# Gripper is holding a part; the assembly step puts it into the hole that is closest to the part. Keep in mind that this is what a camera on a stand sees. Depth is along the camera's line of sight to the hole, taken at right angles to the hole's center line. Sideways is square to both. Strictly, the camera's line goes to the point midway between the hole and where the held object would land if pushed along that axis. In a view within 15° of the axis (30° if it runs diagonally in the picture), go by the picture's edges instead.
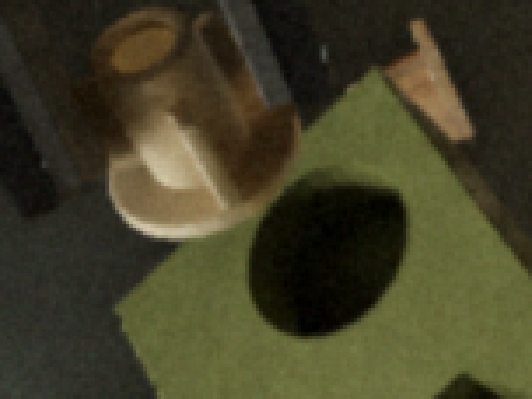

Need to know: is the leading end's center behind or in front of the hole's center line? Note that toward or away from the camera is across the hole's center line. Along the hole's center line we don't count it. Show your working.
Leading end at [209, 164], hole at [325, 248]
Gap along the axis ≈ 21.4 mm
Pushed straight in, it lands at [308, 236]
Its miss has a component of 20.3 px away from the viewer
Scale that way ≈ 5.7 px/mm
Offset = 20.3 / 5.7 = 3.6 mm
Final answer: Behind

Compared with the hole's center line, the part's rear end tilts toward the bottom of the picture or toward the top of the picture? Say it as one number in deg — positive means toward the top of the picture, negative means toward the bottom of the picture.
+19

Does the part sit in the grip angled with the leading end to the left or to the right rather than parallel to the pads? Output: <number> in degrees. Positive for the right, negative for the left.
0

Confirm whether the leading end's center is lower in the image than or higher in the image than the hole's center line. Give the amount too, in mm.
Higher, 0.1 mm
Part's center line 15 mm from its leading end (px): [154, 69]
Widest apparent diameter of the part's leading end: 199 px
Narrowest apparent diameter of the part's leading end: 131 px
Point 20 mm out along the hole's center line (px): [232, 181]
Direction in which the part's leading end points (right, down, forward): [0.23, 0.53, 0.82]
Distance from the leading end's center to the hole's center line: 3.6 mm
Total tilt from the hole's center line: 19 degrees
